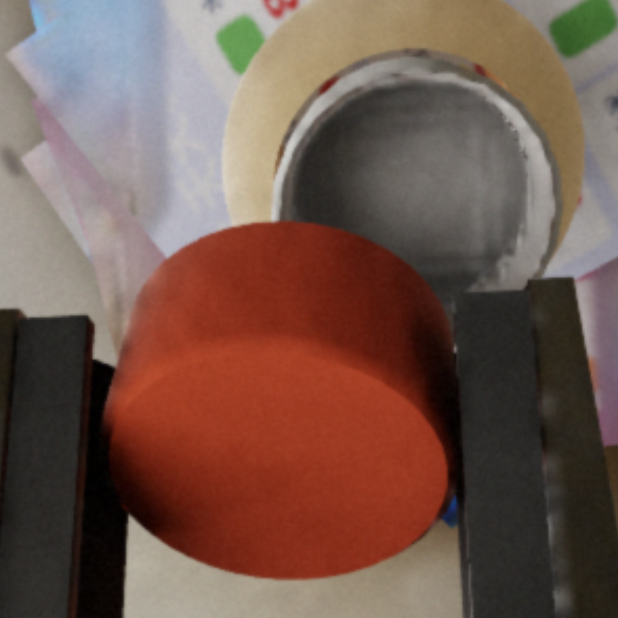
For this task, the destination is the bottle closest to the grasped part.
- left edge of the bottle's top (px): (270, 212)
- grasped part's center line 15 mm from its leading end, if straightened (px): (281, 398)
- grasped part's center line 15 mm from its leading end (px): (280, 445)
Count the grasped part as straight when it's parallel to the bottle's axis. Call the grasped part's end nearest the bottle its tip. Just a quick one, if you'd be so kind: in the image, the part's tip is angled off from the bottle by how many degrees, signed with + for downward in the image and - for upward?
-24°
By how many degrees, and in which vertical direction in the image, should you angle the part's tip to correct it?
24° down
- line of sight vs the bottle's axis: 11°
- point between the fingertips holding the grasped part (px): (278, 334)
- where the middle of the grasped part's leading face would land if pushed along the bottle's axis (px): (292, 338)
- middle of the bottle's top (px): (415, 214)
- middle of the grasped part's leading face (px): (289, 357)
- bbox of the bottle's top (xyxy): [272, 63, 562, 351]
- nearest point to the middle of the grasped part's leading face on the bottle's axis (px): (419, 226)
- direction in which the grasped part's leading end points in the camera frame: [0.08, -0.70, 0.71]
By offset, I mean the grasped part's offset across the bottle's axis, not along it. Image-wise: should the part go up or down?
Up
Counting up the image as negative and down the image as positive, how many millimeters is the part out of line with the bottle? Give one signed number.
+16.3 mm
